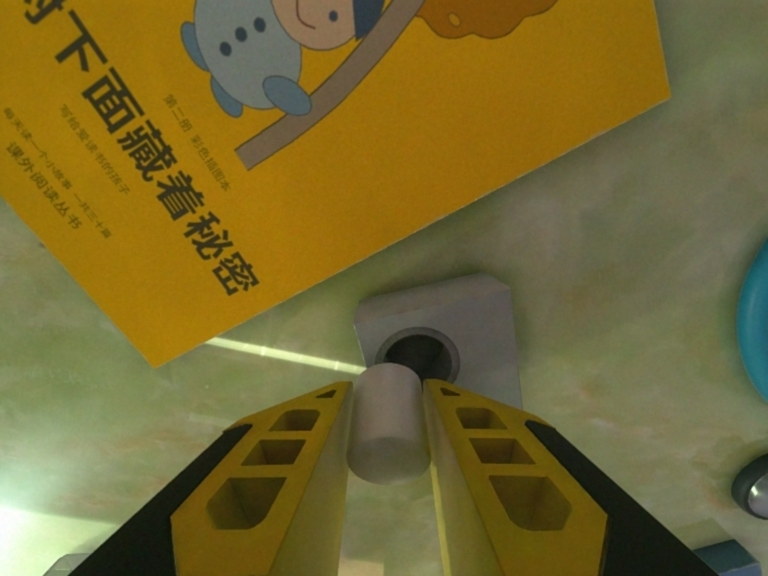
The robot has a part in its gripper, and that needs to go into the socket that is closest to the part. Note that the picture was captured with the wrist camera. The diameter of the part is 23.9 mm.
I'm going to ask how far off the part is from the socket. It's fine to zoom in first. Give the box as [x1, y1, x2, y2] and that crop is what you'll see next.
[280, 290, 480, 490]
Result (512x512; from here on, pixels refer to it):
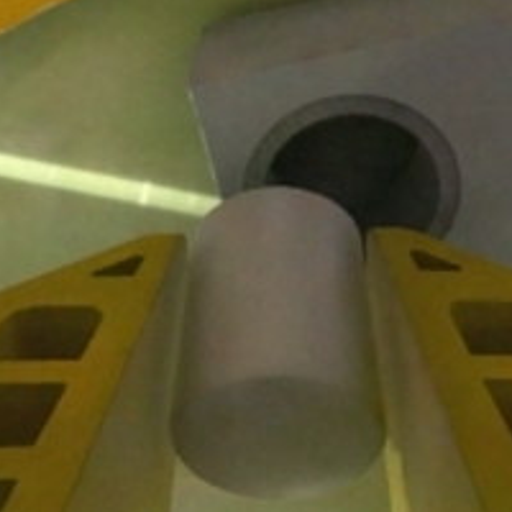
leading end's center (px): [276, 250]
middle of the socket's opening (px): [351, 194]
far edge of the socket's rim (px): [358, 268]
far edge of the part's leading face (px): [285, 306]
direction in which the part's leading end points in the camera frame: [0.01, -0.47, 0.88]
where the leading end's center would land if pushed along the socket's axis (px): [276, 236]
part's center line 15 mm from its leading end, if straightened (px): [278, 331]

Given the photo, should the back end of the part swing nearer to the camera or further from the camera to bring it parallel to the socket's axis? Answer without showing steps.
nearer

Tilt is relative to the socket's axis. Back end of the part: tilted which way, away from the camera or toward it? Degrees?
Away from the camera, 11°

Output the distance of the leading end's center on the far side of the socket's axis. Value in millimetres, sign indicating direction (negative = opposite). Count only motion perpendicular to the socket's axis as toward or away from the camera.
6

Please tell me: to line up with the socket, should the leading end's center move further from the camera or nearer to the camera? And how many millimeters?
6 mm nearer
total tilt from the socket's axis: 11 deg
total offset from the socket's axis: 13 mm
